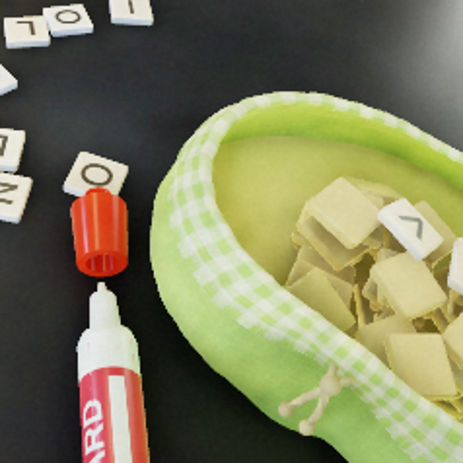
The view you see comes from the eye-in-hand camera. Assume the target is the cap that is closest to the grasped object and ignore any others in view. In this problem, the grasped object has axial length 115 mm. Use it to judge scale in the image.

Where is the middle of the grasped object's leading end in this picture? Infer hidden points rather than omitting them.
[101, 283]
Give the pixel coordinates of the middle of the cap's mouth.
[102, 263]
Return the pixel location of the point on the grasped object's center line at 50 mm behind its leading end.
[113, 419]
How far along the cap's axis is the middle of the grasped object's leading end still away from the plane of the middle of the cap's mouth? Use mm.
5 mm
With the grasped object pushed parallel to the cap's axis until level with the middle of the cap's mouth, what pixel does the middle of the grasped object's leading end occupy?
[100, 271]
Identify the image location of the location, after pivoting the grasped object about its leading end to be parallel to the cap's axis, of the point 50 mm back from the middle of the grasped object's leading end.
[109, 431]
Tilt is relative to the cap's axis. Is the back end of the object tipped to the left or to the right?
right
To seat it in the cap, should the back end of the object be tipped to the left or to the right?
left
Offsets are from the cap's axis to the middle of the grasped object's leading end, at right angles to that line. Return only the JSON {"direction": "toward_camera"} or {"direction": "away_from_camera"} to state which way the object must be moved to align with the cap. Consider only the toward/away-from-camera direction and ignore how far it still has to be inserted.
{"direction": "toward_camera"}
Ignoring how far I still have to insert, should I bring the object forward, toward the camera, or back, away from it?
I should bring it forward.
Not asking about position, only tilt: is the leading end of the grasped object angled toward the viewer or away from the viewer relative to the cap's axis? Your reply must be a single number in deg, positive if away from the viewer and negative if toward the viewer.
10
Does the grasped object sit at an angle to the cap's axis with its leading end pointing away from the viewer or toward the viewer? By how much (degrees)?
Away, 10°
